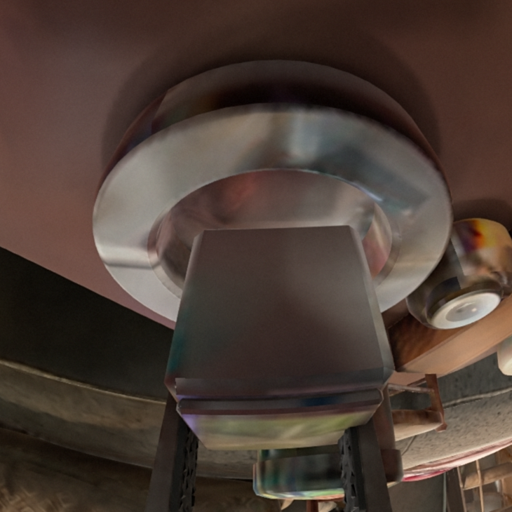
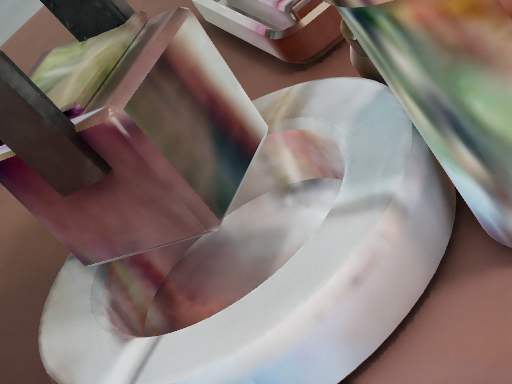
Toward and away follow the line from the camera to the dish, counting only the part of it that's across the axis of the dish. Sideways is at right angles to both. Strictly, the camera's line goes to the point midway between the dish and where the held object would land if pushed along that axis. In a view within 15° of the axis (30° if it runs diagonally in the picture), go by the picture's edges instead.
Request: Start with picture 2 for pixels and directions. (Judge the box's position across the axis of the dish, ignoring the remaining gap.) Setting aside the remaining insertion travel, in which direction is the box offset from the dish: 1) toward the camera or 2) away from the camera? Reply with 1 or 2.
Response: 2
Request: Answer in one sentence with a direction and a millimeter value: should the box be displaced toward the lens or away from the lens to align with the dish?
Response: It should be displaced 6 mm toward the lens.
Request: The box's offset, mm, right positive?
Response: -6 mm
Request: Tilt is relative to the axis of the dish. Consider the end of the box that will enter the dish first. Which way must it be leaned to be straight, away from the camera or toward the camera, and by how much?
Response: Away from the camera, 2°
